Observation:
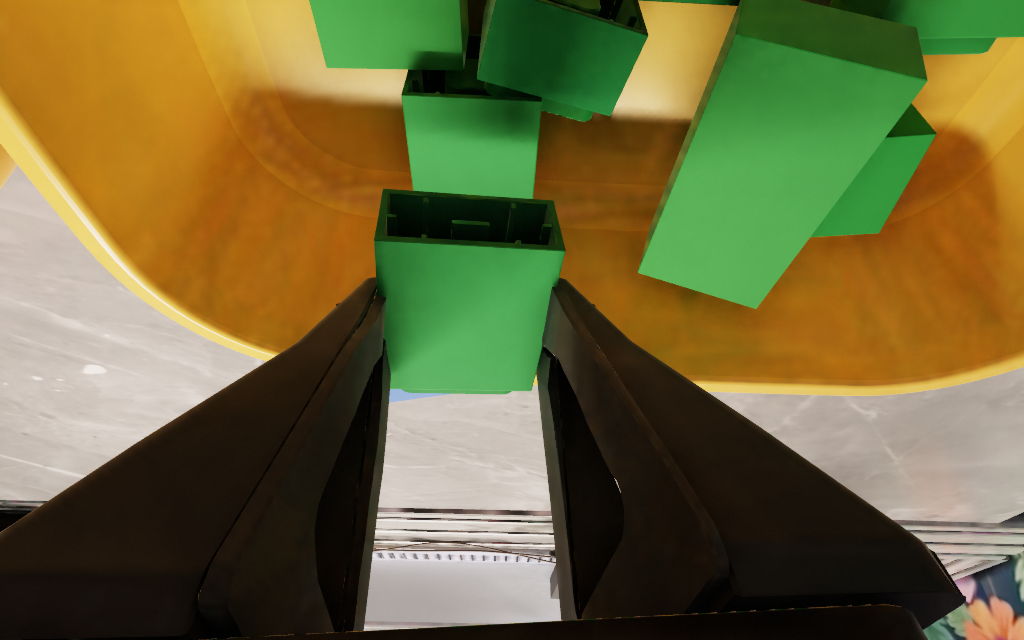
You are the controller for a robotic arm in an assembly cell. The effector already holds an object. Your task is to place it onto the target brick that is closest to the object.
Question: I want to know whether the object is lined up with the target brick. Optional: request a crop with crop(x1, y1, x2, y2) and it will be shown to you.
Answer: crop(230, 0, 670, 440)
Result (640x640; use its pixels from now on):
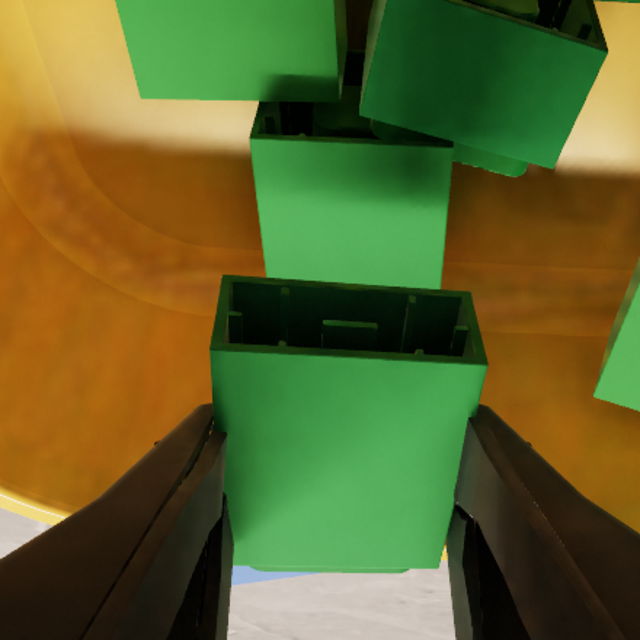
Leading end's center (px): x=339, y=398
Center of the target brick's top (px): x=353, y=246
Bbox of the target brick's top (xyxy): [246, 136, 455, 333]
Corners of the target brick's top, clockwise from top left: x=246, y=136, x=455, y=145, x=438, y=333, x=270, y=327
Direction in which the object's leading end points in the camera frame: [-0.08, -0.70, 0.71]
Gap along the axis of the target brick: 37 mm
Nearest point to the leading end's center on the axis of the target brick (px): x=338, y=401
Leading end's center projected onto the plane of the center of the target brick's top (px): x=353, y=242
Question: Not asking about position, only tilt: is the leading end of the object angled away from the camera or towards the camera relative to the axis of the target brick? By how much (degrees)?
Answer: Away, 7.6 degrees
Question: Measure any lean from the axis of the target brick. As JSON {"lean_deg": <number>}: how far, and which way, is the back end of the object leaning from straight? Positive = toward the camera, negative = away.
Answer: {"lean_deg": 7.6}
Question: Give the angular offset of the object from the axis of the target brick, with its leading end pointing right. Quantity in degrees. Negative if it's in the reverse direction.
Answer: -4.4
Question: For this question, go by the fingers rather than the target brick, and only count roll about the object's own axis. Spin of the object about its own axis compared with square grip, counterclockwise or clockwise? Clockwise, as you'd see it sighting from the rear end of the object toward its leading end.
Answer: Clockwise
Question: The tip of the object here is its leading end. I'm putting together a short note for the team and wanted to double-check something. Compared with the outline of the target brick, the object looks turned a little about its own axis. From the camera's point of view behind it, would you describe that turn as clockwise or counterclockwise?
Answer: Clockwise
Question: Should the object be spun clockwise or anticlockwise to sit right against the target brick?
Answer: anticlockwise
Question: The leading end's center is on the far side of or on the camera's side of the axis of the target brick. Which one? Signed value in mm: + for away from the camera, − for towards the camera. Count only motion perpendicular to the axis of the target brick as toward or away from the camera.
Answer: -1
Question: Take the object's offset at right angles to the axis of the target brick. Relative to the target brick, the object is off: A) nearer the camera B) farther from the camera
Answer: A
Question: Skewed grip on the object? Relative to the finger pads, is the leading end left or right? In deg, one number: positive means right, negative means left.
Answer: -0.4
